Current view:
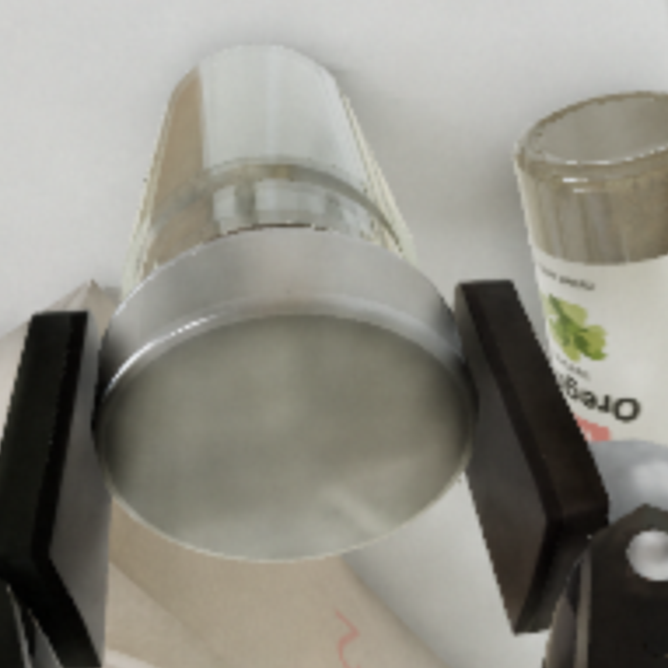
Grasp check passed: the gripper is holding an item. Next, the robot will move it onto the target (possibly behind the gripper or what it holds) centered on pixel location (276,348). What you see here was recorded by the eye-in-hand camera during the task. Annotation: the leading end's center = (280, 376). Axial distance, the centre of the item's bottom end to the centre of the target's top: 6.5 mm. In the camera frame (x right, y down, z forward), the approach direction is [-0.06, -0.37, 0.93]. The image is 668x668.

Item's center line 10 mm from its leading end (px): (286, 435)
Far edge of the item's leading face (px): (291, 490)
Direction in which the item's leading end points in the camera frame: [-0.07, -0.54, 0.84]
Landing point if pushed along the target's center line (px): (278, 349)
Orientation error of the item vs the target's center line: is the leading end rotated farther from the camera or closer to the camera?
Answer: Closer
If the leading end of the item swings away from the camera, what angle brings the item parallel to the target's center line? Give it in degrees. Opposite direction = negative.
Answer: 11
